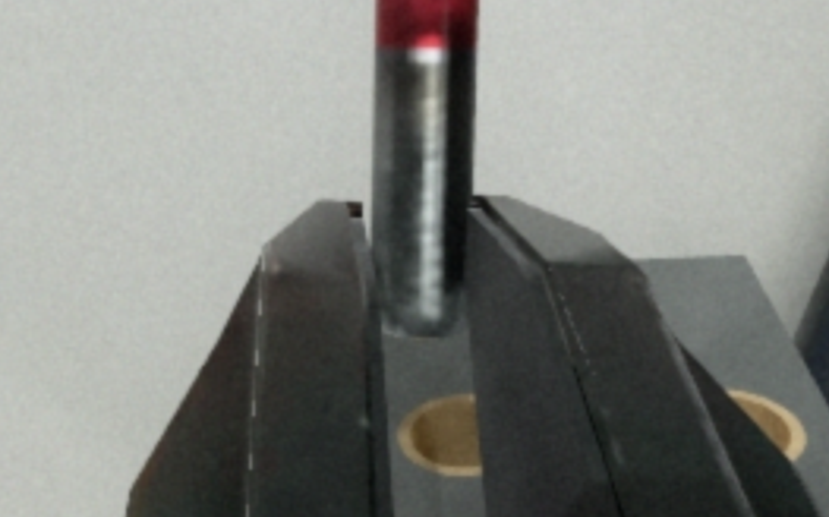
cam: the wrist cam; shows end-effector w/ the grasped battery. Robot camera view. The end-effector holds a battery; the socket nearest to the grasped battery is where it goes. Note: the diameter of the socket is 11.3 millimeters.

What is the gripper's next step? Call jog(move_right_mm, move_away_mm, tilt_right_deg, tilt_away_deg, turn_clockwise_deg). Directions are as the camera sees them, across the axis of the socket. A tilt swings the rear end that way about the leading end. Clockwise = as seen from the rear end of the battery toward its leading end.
jog(3.7, 0.1, -6, -13, 0)
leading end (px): [418, 328]
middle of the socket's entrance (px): [463, 433]
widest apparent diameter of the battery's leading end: 100 px
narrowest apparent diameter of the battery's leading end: 31 px
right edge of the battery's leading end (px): [468, 330]
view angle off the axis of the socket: 53°
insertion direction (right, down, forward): [0.12, 0.93, 0.34]
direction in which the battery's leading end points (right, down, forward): [-0.01, 0.99, 0.12]
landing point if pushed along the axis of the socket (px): [428, 435]
